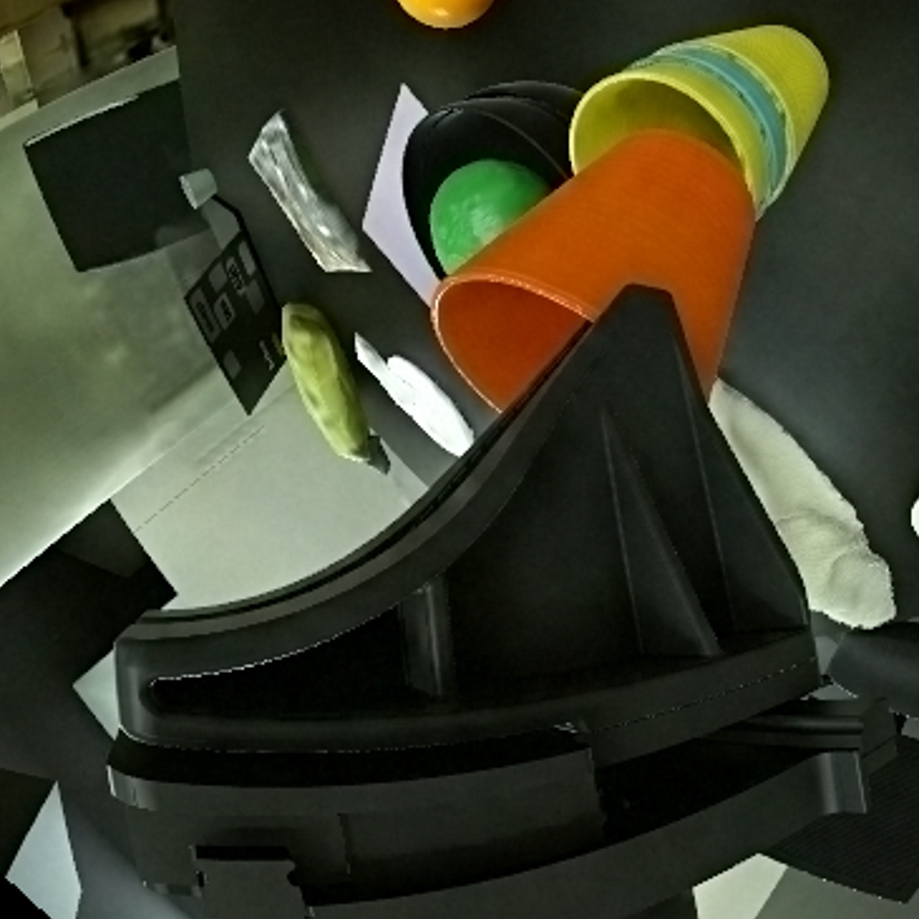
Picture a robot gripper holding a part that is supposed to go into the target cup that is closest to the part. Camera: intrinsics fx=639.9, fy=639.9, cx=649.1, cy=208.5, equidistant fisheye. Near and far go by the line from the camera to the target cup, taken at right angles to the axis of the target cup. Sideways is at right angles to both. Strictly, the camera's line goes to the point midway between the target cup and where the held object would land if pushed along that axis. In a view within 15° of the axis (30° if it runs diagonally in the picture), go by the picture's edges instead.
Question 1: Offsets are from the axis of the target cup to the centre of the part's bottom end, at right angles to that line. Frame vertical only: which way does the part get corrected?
Toward the top
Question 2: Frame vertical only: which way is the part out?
Toward the bottom
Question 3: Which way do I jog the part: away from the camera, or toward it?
away
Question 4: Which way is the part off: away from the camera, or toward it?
toward
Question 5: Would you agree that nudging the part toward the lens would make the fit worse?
Yes
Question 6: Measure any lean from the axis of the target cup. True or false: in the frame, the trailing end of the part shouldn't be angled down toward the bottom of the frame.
True
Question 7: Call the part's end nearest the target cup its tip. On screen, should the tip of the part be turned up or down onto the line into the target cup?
down
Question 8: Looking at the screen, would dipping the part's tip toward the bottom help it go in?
Yes
